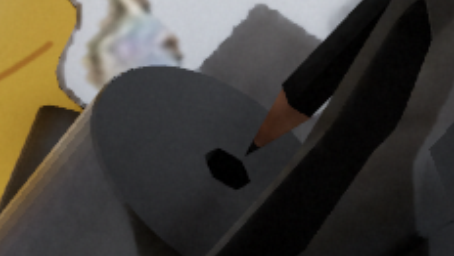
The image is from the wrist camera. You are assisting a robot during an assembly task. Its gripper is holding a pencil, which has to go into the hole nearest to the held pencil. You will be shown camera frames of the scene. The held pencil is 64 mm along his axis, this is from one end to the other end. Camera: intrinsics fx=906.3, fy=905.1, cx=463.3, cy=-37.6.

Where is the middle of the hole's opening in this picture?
[227, 168]
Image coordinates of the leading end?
[244, 156]
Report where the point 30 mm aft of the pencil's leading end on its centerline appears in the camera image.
[357, 41]
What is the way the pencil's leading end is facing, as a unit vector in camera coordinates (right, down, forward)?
[-0.65, 0.66, 0.38]
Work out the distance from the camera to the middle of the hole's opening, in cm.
15.5 cm
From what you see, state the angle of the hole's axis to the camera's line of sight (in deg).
57 degrees
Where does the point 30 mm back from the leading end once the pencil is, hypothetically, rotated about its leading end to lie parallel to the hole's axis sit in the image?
[359, 26]
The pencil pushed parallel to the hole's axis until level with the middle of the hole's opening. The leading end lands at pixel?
[235, 167]
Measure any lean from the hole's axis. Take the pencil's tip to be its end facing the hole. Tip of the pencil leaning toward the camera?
No
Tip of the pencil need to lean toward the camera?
Yes
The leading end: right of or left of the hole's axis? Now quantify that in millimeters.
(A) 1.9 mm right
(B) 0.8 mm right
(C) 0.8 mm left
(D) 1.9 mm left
B
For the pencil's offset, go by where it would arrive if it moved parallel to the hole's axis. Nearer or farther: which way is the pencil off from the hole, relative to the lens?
Farther
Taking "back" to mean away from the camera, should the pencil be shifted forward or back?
forward
